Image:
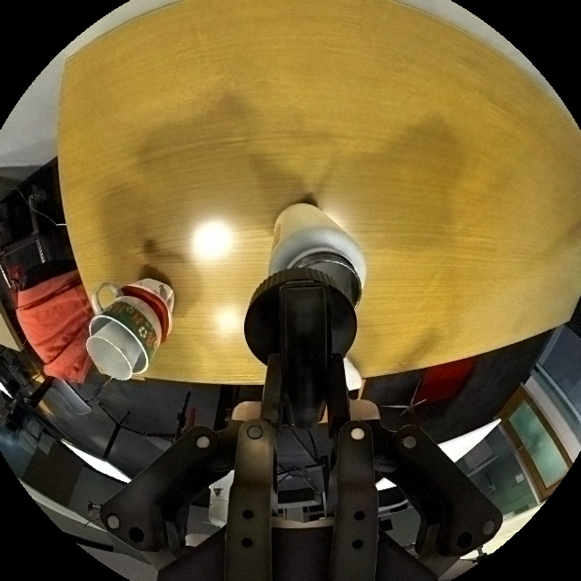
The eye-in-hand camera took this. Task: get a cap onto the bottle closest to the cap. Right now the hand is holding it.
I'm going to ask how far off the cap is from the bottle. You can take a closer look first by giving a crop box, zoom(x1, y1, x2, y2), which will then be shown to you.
zoom(190, 220, 410, 440)
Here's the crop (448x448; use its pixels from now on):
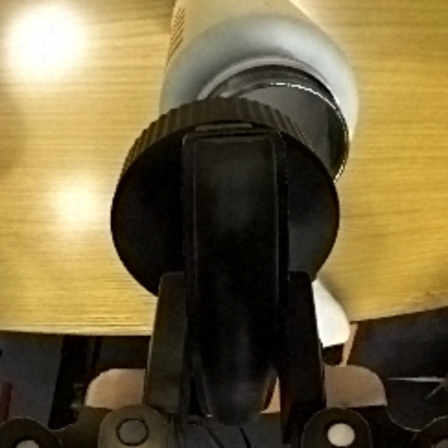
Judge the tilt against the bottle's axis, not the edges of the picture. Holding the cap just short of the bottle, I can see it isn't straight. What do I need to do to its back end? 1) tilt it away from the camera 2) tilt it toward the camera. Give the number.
1
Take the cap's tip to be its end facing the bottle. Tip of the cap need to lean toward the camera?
Yes
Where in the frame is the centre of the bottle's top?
x=274, y=155
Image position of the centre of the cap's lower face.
x=222, y=193
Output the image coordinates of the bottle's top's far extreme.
x=286, y=216
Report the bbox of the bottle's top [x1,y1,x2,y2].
[196, 81, 350, 218]
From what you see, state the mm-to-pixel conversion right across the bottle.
2.7
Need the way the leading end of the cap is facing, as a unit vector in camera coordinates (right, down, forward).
[-0.02, -0.40, 0.91]
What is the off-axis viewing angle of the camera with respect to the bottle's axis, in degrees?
31.0°
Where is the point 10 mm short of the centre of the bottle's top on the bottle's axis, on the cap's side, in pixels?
x=279, y=169
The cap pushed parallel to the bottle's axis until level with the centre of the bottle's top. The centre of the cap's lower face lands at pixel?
x=218, y=162
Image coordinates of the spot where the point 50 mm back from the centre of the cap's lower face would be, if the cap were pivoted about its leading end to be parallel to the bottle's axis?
x=236, y=306
